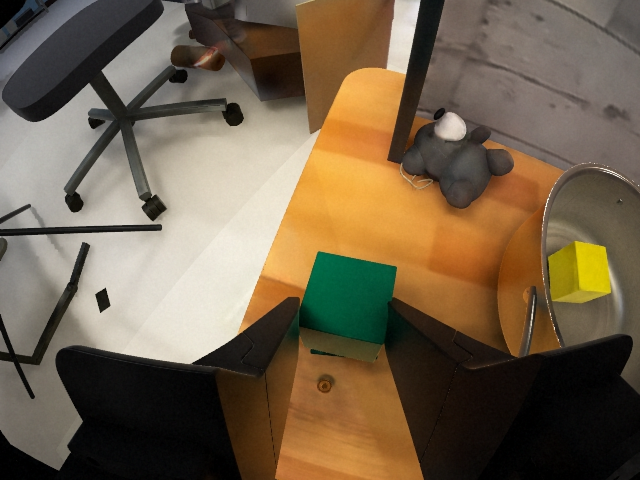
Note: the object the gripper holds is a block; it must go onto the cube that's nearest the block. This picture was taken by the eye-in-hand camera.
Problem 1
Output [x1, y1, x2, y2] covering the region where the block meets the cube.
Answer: [280, 270, 400, 390]
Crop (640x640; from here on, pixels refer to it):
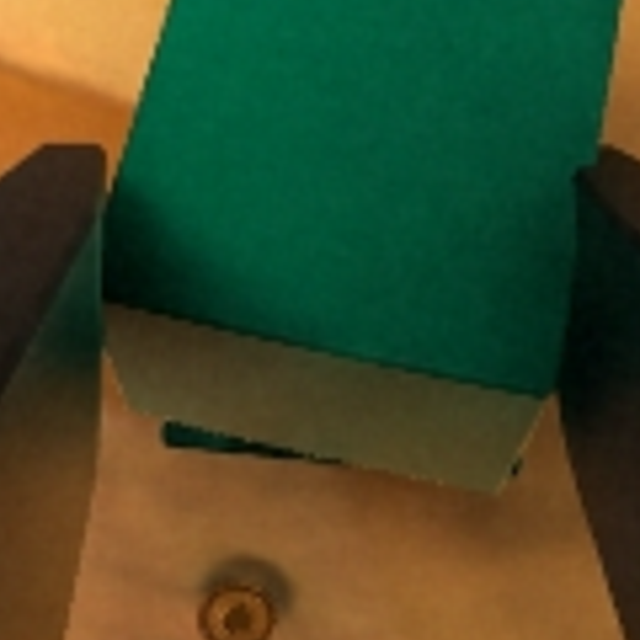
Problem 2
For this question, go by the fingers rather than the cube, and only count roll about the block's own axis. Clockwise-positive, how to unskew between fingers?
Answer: -15°
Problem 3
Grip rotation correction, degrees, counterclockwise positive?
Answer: +15°
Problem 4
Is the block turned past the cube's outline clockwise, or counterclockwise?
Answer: clockwise
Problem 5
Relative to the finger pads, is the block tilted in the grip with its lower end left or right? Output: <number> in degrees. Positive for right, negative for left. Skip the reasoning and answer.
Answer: 5
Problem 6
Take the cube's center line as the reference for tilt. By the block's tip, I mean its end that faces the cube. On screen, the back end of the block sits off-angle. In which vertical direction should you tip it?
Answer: Down
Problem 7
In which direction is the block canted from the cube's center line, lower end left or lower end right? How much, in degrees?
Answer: 0 degrees
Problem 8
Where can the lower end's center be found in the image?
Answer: (354, 281)
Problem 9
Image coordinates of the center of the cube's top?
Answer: (358, 286)
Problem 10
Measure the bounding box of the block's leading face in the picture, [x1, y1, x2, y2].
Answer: [123, 81, 567, 497]
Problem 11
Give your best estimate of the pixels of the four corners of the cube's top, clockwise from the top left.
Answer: (200, 94), (549, 127), (520, 481), (156, 445)
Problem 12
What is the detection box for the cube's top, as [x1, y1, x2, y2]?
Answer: [156, 94, 549, 481]
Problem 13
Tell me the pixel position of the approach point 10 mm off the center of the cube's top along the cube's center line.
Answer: (363, 273)
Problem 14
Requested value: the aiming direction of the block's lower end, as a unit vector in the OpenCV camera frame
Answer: [0.05, 0.56, 0.83]
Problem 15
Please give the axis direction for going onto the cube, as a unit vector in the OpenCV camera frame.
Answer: [0.05, 0.36, 0.93]
